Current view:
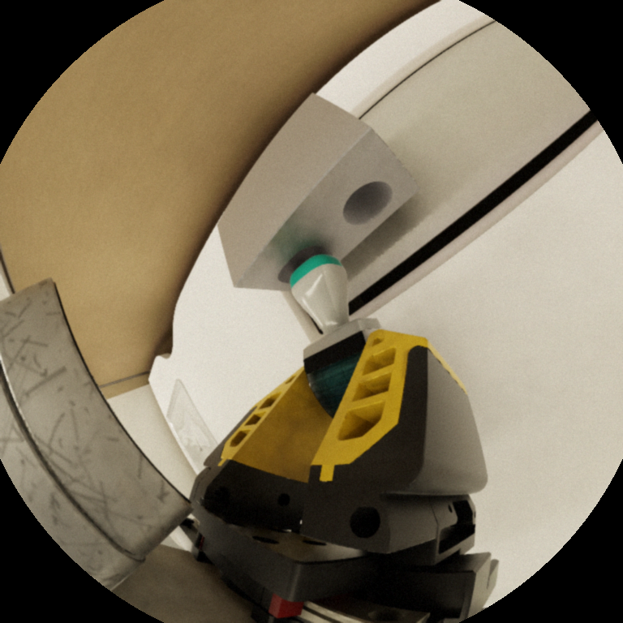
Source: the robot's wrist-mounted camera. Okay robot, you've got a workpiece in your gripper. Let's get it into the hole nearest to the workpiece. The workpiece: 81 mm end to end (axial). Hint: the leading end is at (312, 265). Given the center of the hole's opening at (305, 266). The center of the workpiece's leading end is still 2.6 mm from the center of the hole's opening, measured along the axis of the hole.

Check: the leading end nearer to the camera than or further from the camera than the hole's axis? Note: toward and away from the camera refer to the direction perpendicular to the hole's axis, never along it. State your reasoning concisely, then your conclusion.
Leading end at (312, 265), hole at (305, 266)
Gap along the axis ≈ 2.6 mm
Pushed straight in, it lands at (310, 262)
Its miss has a component of 1.7 px nearer to the camera
Scale that way ≈ 0.99 px/mm
Offset = 1.7 / 0.99 = 1.7 mm
Answer: nearer
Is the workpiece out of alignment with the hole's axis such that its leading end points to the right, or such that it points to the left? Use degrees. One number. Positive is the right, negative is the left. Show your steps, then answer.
Leading end at (312, 265)
50 mm back along its center line: (348, 357)
If it were straight, that would be at (356, 353)
The difference has a component of 9.7 px to the left
At about 2.21 px/mm, that's 9.7 / 2.21 = 4.4 mm
Its rear end leans asin(4.4 / 50) = 5° that way, so its leading end points to the right
Answer: +5
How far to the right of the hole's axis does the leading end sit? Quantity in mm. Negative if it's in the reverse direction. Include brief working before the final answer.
Leading end at (312, 265), hole at (305, 266)
Gap along the axis ≈ 2.6 mm
Pushed straight in, it lands at (310, 262)
Its miss has a component of 6.3 px to the right
Scale that way ≈ 1.9 px/mm
Offset = 6.3 / 1.9 = 3.3 mm
Answer: +3.3
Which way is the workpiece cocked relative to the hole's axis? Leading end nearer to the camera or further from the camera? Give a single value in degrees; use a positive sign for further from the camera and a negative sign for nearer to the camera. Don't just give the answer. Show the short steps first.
If it were straight, the workpiece would be seen about 59° from end-on
It's seen about 62° from end-on
Its rear end leans 62 - 59 = 3° further from the camera, so its leading end points nearer to the camera
Answer: -3
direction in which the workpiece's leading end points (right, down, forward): [-0.32, -0.89, 0.31]
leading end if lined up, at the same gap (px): (307, 270)
